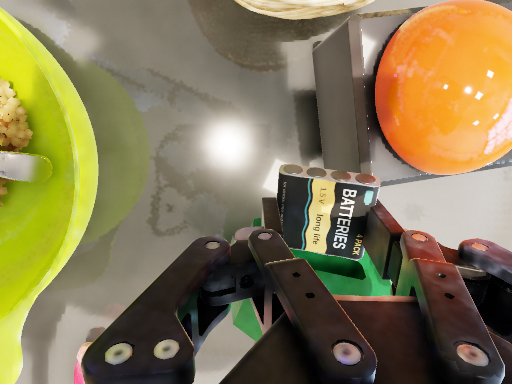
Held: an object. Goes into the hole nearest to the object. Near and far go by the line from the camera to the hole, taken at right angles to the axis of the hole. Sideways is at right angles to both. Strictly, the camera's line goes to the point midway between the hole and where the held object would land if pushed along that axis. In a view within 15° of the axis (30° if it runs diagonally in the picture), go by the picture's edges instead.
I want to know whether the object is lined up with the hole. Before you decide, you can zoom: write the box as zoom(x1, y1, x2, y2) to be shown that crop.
zoom(210, 100, 440, 330)
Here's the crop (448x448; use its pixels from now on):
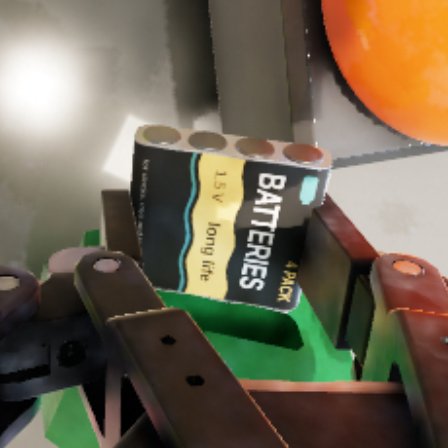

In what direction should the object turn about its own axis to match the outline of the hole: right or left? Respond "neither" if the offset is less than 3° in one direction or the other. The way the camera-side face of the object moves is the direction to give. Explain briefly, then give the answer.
Across its leading end, its midline runs from (125, 272) to (296, 302)
Matched to the hole, that would run from (123, 285) to (293, 289)
So it's rolled about 14° left
Answer: right

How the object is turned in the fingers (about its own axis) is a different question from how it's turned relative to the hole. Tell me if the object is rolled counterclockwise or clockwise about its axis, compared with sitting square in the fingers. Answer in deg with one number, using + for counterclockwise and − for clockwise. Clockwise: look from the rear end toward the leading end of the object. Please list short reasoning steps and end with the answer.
Across its leading end, its midline runs from (125, 272) to (296, 302)
Square in the fingers, that would run from (123, 285) to (293, 288)
So it's rolled about 14° clockwise
Answer: -14

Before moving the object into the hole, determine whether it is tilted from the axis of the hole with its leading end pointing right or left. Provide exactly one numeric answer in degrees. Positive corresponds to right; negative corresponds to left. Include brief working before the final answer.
Leading end at (208, 287)
30 mm back along its center line: (223, 190)
If it were straight, that would be at (257, 201)
The difference has a component of 34.5 px left
At about 4.26 px/mm, that's 34.5 / 4.26 = 8.1 mm
Its rear end leans asin(8.1 / 30) = 16° that way, so its leading end points right
Answer: 16
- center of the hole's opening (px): (220, 315)
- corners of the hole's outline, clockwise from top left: (137, 279), (294, 314), (306, 352), (139, 316)
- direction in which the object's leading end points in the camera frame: [-0.03, 0.86, 0.51]
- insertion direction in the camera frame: [-0.28, 0.77, 0.57]
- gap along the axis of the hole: 7.3 mm
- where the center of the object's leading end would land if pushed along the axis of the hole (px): (198, 305)
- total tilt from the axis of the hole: 16°
